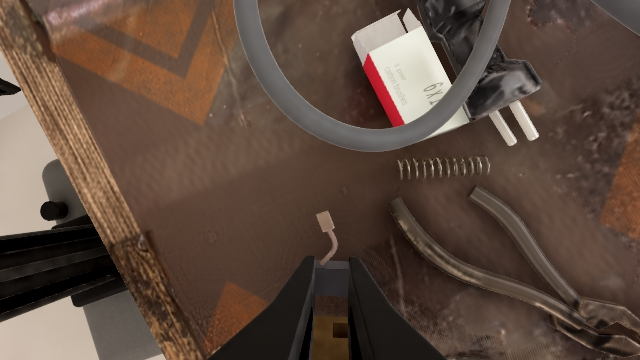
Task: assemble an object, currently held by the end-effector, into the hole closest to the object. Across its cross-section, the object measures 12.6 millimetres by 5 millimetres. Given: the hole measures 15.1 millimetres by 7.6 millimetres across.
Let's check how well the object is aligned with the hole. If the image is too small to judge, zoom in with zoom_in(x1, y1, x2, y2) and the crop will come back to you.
zoom_in(230, 100, 490, 360)
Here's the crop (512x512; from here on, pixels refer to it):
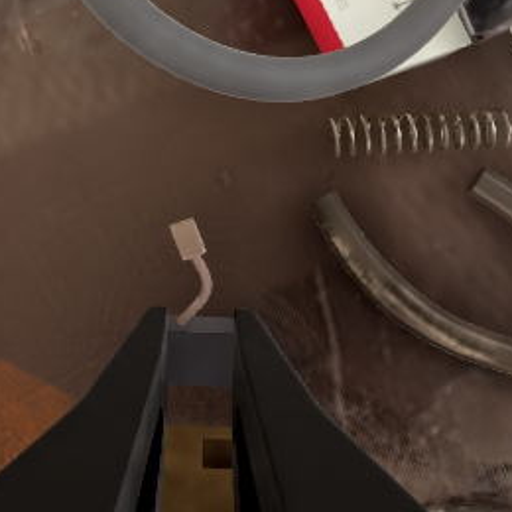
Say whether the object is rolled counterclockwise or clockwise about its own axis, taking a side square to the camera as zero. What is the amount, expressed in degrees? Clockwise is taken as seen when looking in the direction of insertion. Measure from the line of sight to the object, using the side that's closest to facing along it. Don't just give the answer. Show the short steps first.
Across its leading end, its midline runs from (163, 375) to (237, 380)
Square to the camera, that would run from (163, 378) to (237, 378)
So it's rolled about 6° clockwise
Answer: 6 degrees clockwise
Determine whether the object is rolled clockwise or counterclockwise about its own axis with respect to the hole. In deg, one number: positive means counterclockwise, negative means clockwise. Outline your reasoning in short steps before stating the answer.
Across its leading end, its midline runs from (163, 375) to (237, 380)
Matched to the hole, that would run from (163, 377) to (237, 378)
So it's rolled about 5° clockwise
Answer: -5
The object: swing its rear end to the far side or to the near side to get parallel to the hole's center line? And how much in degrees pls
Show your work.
Leading end at (200, 378)
20 mm back along its center line: (199, 267)
If it were straight, that would be at (201, 271)
The difference has a component of 4.3 px to the far side
At about 3.23 px/mm, that's 4.3 / 3.23 = 1.3 mm
Its rear end leans asin(1.3 / 20) = 4° that way, so its leading end points to the near side
Answer: 4 degrees to the near side
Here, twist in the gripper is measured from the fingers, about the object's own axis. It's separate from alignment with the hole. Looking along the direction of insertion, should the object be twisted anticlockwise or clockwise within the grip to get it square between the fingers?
anticlockwise
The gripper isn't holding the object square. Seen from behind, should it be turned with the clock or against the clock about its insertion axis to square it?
It should be turned against the clock.
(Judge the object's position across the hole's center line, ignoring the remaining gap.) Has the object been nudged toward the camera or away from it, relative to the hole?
Toward it
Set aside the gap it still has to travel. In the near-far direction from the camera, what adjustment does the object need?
Move it farther from the camera.
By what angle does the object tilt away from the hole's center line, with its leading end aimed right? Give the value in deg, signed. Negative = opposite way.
1
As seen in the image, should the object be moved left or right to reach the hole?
Right
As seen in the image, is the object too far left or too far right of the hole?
Too far left
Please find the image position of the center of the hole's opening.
(242, 454)
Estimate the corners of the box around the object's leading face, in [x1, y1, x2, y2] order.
[161, 367, 238, 389]
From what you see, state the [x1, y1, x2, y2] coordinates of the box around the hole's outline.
[202, 438, 284, 471]
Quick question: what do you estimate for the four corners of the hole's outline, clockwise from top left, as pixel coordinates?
(202, 438), (281, 440), (284, 471), (202, 468)
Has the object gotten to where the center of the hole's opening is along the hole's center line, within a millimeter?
no
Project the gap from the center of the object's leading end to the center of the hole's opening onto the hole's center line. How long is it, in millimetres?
24.1 mm
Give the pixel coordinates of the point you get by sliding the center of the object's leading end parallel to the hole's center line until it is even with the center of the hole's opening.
(199, 490)
